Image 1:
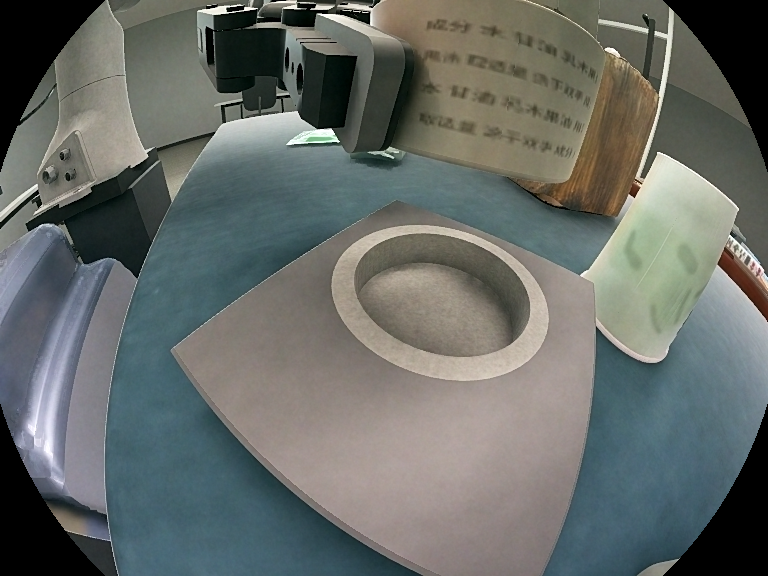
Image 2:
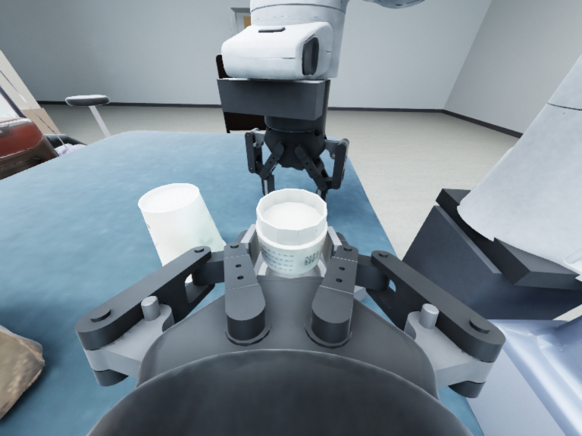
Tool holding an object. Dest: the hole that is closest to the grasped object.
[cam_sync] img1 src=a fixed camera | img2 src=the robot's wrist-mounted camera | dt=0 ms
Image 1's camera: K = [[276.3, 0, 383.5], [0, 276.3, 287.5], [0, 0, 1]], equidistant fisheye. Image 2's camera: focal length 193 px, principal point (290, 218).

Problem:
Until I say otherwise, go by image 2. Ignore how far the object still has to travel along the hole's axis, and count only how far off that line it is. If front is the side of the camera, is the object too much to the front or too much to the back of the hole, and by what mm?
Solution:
Too much to the front, 4.3 mm.

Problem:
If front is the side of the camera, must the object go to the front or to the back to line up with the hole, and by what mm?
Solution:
To the back, 4.3 mm.

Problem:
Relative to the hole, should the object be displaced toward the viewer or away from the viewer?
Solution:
Away from the viewer

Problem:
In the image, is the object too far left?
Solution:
Yes

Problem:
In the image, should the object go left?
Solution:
No

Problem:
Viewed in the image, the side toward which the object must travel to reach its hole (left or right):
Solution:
Right
